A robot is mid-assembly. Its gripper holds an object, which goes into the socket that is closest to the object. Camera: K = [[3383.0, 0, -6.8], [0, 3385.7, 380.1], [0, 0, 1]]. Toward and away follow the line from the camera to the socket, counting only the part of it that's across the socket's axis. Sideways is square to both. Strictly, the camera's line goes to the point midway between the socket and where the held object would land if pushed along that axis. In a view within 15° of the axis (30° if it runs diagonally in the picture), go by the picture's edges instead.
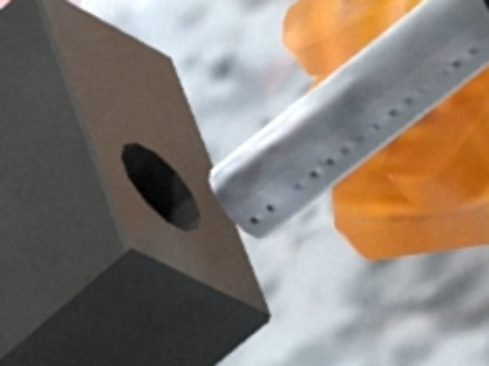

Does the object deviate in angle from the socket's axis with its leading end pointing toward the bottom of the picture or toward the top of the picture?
up
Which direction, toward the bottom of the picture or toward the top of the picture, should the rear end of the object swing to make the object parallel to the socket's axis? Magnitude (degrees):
up, 2°
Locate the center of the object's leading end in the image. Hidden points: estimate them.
[239, 203]
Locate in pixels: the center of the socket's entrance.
[161, 186]
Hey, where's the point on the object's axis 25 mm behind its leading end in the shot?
[446, 40]
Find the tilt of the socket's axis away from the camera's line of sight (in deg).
67°
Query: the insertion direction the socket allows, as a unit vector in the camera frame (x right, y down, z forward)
[-0.68, 0.58, 0.46]
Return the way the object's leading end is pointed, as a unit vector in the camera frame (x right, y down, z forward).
[-0.70, 0.55, 0.45]
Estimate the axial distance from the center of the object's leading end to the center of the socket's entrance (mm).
5 mm
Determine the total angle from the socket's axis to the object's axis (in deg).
2°
